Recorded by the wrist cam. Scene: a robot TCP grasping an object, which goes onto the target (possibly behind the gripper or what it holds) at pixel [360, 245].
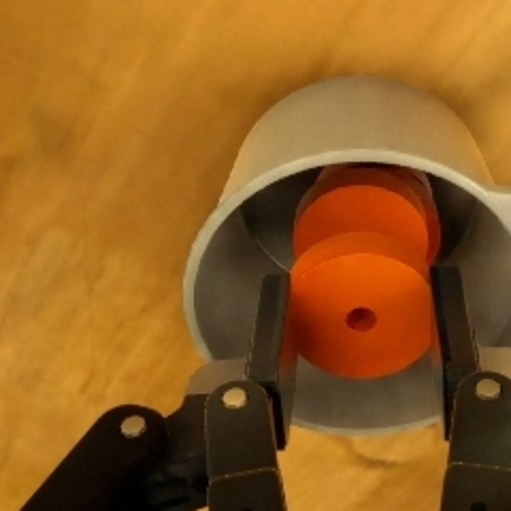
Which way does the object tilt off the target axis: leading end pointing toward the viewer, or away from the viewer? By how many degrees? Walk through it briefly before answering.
If it were straight, the object would be seen about 36° from end-on
It's seen about 36° from end-on
Its rear end leans 36 - 36 = 0°
Answer: 0°
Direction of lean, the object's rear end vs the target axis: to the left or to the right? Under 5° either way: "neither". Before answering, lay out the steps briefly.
Leading end at (360, 294)
10 mm back along its center line: (361, 320)
If it were straight, that would be at (361, 320)
The difference has a component of 0.1 px to the right
At about 4.31 px/mm, that's 0.1 / 4.31 = 0.0 mm
Its rear end leans asin(0.0 / 10) = 0° that way
Answer: neither
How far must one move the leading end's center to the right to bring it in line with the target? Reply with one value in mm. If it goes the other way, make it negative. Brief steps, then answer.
Leading end at (360, 294), target at (360, 245)
Gap along the axis ≈ 24.9 mm
Pushed straight on, it lands at (359, 239)
Its miss has a component of 0.8 px to the left
Scale that way ≈ 3.73 px/mm
Offset = 0.8 / 3.73 = 0.2 mm
Answer: 0.2
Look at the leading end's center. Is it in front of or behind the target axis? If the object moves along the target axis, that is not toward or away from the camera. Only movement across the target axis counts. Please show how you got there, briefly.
Leading end at (360, 294), target at (360, 245)
Gap along the axis ≈ 24.9 mm
Pushed straight on, it lands at (359, 239)
Its miss has a component of 5.9 px toward the viewer
Scale that way ≈ 3.14 px/mm
Offset = 5.9 / 3.14 = 1.9 mm
Answer: In front
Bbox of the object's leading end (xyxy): [286, 230, 435, 352]
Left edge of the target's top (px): (292, 246)
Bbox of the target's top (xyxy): [292, 186, 428, 299]
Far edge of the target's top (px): (361, 300)
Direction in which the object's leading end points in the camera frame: [0.01, -0.56, 0.83]
